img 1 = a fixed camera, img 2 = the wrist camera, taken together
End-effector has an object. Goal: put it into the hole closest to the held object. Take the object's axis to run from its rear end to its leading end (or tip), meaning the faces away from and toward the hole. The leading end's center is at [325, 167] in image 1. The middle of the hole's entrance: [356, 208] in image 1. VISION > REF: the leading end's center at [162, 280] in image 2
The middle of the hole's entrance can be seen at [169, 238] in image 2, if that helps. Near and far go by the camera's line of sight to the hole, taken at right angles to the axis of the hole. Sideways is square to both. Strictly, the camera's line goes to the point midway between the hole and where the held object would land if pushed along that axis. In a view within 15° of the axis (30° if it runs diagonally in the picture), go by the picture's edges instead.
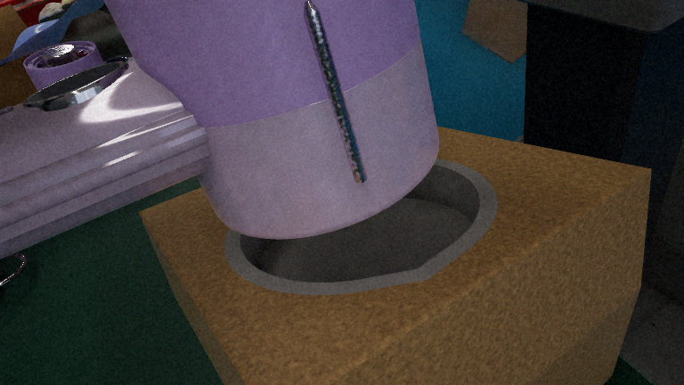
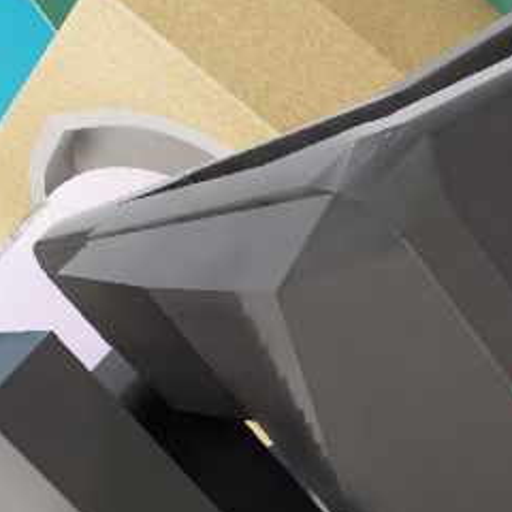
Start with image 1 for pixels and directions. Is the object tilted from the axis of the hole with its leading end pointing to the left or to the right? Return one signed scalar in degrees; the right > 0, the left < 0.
5
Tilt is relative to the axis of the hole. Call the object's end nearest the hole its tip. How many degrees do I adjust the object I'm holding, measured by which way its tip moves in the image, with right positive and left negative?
-5°
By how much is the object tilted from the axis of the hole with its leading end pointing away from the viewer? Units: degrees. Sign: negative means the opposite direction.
7
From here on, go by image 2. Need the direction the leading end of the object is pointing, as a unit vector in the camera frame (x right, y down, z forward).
[0.39, -0.62, 0.68]
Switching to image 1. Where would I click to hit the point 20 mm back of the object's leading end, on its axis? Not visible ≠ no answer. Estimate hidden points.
[302, 101]
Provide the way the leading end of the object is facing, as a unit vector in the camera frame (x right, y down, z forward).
[0.27, 0.81, 0.52]
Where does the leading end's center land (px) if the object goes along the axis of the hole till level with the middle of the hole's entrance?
[335, 213]
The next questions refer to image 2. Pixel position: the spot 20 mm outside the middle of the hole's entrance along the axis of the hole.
[131, 298]
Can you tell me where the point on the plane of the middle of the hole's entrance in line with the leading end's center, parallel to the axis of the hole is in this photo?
[189, 236]
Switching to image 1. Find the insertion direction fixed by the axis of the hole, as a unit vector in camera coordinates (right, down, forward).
[0.19, 0.89, 0.41]
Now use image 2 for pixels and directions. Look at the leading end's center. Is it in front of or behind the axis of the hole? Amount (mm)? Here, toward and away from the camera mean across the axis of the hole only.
4.9 mm in front
